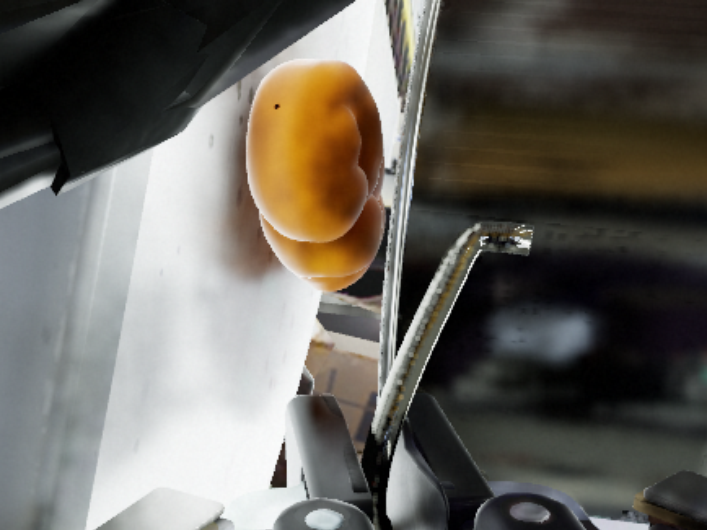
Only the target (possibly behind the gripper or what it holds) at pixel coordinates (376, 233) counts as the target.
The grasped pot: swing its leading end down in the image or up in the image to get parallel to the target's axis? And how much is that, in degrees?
up, 0.2 degrees
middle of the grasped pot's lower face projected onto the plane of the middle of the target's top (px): (378, 193)
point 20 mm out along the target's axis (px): (470, 243)
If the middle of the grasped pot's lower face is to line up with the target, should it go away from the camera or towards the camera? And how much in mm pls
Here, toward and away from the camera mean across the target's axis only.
Unclear from this view: probably between 2.0 mm away and 13.0 mm away. I'd look again from closer, or from another side.
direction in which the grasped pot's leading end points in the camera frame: [-0.95, -0.14, 0.29]
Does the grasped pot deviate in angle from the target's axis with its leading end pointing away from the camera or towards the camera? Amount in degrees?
away, 1.0 degrees
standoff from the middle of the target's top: 13.0 mm
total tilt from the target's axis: 1.0 degrees
